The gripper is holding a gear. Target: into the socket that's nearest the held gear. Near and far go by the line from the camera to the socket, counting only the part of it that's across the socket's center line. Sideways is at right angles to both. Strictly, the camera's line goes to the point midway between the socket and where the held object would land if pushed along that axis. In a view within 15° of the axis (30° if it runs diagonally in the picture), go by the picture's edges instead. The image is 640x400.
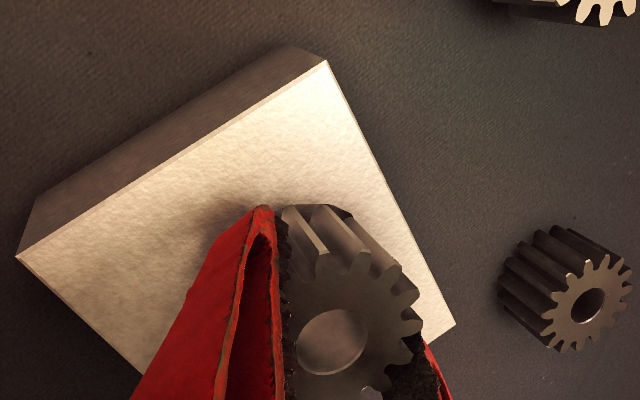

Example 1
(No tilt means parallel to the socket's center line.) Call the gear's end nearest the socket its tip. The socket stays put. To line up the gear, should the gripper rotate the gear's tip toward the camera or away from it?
Rotate the tip 2.9° toward the camera.

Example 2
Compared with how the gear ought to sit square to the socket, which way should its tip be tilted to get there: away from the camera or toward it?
Toward it

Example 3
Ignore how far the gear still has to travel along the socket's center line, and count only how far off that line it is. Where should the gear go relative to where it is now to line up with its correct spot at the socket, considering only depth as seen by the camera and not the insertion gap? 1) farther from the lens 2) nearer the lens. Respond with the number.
1
